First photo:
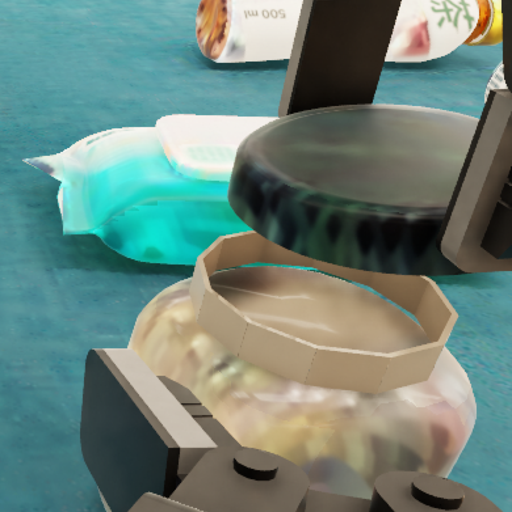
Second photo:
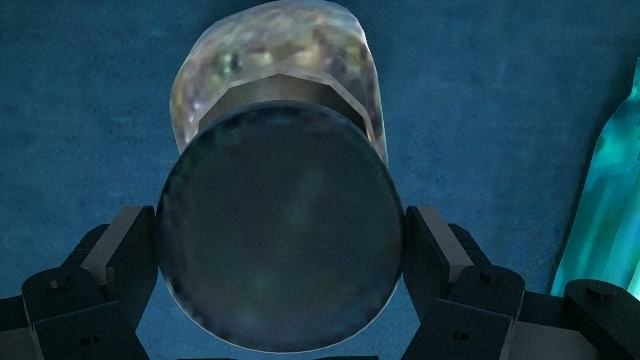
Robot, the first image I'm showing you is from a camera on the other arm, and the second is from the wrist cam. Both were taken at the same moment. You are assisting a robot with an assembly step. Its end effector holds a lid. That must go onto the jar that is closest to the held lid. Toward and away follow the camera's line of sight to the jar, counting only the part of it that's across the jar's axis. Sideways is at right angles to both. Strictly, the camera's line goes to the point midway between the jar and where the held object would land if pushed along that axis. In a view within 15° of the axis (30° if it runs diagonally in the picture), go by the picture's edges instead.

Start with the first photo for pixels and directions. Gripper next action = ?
Swing the lid's back end 4 degrees to the right and 3 degrees further from the camera, pivoting on its leading end. Shift the lid 5 mm to the left and 4 mm nearer to the camera. Then slide it straight on.
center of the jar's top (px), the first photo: [320, 285]
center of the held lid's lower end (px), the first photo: [374, 204]
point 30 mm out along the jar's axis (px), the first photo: [356, 183]
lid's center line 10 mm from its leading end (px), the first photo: [384, 168]
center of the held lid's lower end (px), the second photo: [284, 221]
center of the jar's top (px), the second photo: [283, 167]
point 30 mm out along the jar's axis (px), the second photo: [282, 208]
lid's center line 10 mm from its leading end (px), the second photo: [284, 235]
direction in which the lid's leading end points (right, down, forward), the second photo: [-0.06, -0.29, 0.95]
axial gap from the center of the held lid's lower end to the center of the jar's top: 24 mm
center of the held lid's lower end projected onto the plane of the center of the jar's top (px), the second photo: [284, 187]
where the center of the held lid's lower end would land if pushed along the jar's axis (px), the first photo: [345, 283]

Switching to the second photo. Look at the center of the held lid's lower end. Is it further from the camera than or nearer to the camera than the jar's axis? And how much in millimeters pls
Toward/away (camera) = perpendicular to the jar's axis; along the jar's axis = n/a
7 mm further

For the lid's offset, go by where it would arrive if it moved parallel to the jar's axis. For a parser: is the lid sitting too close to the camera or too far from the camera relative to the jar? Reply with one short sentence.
It is too far from the camera.
